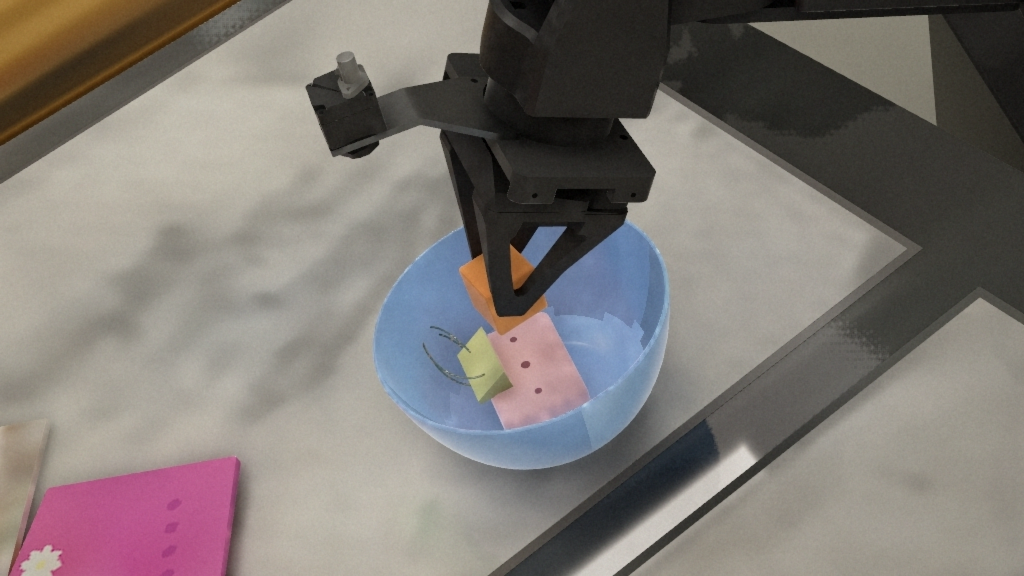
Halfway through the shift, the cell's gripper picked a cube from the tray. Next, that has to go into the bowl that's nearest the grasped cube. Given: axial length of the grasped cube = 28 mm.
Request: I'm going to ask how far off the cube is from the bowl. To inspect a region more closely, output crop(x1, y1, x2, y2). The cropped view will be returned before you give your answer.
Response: crop(180, 26, 730, 576)
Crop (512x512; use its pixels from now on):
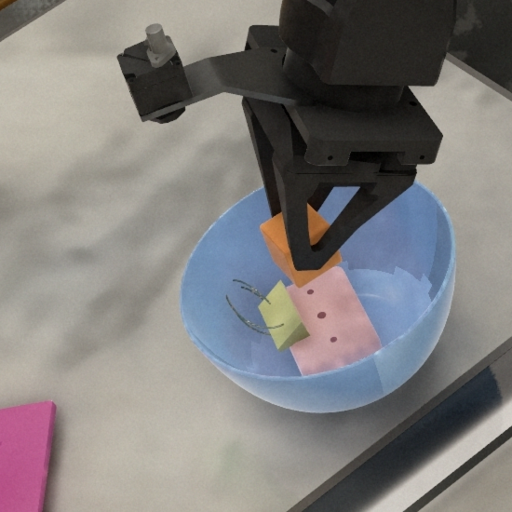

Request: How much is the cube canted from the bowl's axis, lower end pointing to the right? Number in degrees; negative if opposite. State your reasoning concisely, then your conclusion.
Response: Lower end at (308, 261)
10 mm back along its center line: (303, 248)
If it were straight, that would be at (302, 248)
The difference has a component of 0.4 px to the right
At about 1.95 px/mm, that's 0.4 / 1.95 = 0.2 mm
Its back end leans asin(0.2 / 10) = 1° that way, so its lower end points to the left
=> -1

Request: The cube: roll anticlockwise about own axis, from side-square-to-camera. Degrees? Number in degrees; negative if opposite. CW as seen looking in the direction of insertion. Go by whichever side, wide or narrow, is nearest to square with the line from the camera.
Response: +16

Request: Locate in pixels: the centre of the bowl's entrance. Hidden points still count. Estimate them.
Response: (313, 264)

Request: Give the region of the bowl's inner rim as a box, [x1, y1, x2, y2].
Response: [182, 166, 450, 376]

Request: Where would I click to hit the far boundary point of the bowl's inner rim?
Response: (279, 180)

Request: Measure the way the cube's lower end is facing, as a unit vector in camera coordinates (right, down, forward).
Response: [0.25, 0.67, 0.69]

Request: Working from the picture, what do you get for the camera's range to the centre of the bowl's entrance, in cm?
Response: 66.0 cm

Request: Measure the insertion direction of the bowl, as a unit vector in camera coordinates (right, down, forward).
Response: [0.27, 0.67, 0.69]

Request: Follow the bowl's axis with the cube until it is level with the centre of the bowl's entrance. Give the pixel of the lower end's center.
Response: (309, 264)
